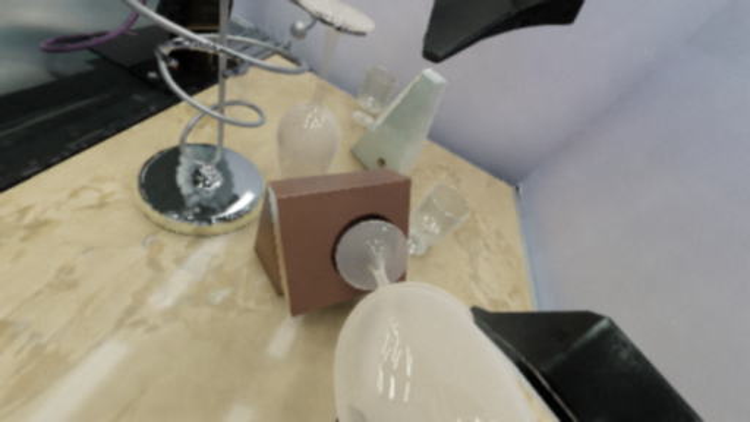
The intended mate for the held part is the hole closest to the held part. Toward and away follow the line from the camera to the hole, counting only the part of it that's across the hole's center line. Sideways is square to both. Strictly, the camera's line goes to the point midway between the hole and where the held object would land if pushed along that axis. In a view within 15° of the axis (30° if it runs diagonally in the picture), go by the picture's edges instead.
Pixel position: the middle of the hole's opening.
(366, 248)
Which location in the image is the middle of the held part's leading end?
(373, 255)
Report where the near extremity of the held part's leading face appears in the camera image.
(349, 228)
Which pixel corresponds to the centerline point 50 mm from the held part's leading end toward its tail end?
(381, 279)
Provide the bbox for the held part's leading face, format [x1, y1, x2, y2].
[336, 220, 408, 288]
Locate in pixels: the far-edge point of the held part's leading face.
(394, 280)
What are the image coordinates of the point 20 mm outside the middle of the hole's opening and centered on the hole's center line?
(375, 257)
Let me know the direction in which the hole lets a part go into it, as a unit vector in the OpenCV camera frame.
[-0.45, -0.33, 0.83]
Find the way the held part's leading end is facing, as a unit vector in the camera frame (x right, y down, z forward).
[-0.15, -0.23, 0.96]
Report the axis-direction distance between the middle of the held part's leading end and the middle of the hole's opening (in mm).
15 mm
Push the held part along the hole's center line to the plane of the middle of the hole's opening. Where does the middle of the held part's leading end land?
(366, 248)
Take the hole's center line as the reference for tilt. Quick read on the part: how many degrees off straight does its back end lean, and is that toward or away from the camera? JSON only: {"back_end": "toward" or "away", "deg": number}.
{"back_end": "toward", "deg": 18}
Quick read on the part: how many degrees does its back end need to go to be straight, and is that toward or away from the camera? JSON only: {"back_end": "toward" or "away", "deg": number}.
{"back_end": "away", "deg": 18}
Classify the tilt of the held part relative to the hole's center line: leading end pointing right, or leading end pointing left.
right
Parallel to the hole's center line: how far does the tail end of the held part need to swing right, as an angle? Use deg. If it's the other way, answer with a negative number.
9
